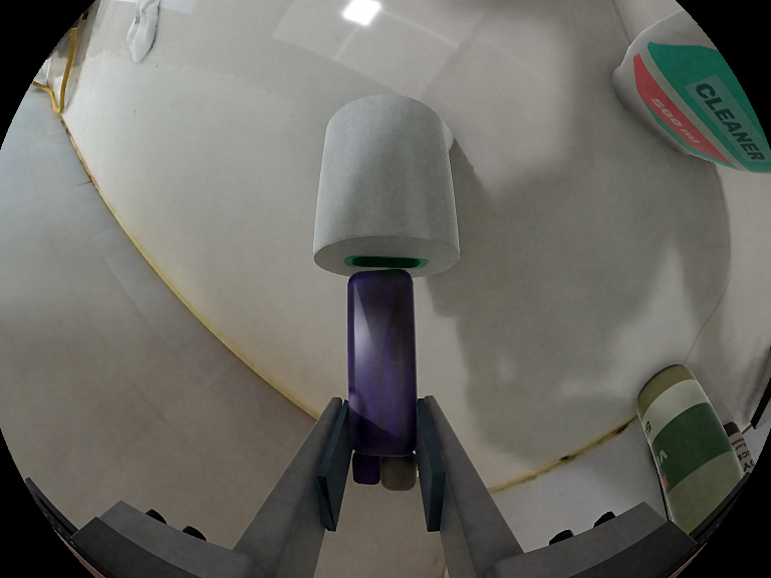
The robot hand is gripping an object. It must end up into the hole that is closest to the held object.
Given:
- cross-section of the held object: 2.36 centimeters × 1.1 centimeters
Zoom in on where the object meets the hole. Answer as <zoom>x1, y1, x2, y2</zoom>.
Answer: <zoom>150, 180, 520, 550</zoom>
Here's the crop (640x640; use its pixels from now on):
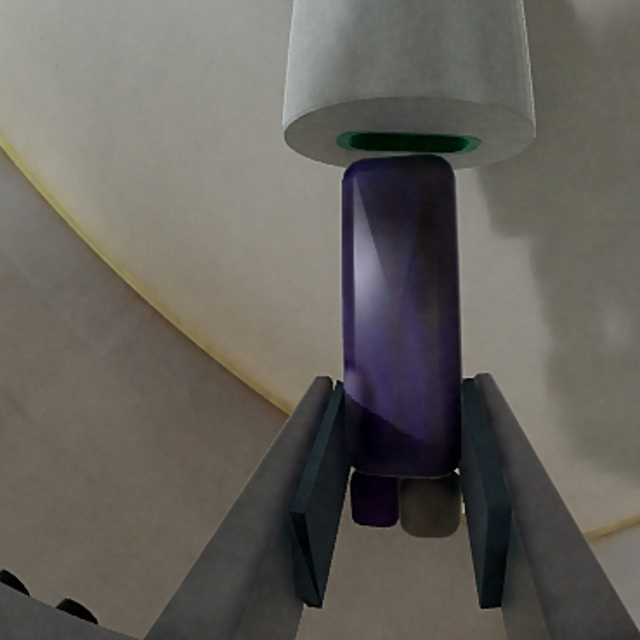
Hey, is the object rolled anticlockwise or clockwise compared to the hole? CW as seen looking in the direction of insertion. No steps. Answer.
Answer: Anticlockwise
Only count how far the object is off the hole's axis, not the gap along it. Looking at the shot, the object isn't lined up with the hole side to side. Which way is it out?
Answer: Left
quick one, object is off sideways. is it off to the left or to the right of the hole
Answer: to the left
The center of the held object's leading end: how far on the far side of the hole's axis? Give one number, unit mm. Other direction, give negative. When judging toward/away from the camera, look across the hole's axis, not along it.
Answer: 3
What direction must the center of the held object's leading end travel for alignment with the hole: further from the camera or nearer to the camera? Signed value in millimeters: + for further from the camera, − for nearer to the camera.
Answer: -3
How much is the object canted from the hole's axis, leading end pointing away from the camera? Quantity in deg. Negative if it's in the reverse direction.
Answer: 0.6
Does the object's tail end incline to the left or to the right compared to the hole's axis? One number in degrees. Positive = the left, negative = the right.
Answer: -1.0
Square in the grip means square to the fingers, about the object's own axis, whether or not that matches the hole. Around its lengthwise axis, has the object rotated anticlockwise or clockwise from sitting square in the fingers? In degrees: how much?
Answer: 9.7° anticlockwise
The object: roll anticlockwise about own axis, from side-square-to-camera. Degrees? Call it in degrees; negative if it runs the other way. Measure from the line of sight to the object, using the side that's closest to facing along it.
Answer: 11.3
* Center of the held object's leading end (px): (398,158)
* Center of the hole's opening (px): (408,143)
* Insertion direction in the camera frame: [0.00, -0.98, 0.20]
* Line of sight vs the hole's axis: 73.1°
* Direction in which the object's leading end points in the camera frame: [-0.02, -0.98, 0.21]
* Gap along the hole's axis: 2 mm
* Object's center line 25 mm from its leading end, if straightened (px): (398,278)
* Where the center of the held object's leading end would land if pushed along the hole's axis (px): (398,147)
